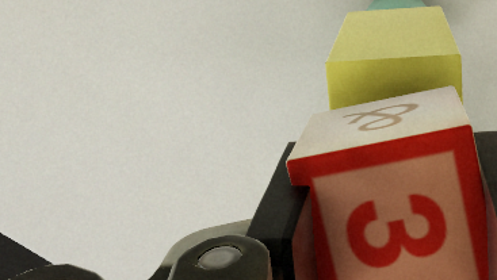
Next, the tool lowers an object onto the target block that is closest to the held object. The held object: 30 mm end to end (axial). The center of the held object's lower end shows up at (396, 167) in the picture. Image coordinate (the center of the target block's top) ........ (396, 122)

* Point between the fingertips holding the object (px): (398, 184)
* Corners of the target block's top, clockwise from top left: (323, 61), (462, 53), (466, 180), (335, 187)
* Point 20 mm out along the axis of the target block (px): (396, 160)
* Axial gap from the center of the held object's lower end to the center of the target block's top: 6.1 mm
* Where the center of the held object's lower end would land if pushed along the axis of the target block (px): (396, 156)
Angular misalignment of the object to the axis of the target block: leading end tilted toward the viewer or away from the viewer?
Away
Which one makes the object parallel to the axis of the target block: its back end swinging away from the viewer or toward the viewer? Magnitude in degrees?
5.0 degrees away
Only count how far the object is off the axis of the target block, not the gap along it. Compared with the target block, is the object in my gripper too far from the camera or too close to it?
It's too far from the camera.
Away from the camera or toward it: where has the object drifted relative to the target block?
Away from it
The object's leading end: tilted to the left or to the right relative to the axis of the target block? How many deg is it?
0.1 degrees left
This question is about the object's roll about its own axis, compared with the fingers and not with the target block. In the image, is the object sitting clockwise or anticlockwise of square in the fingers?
anticlockwise
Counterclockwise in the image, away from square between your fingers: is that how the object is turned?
Yes
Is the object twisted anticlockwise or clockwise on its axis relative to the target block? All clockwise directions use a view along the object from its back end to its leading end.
Anticlockwise
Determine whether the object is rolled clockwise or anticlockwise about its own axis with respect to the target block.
Anticlockwise
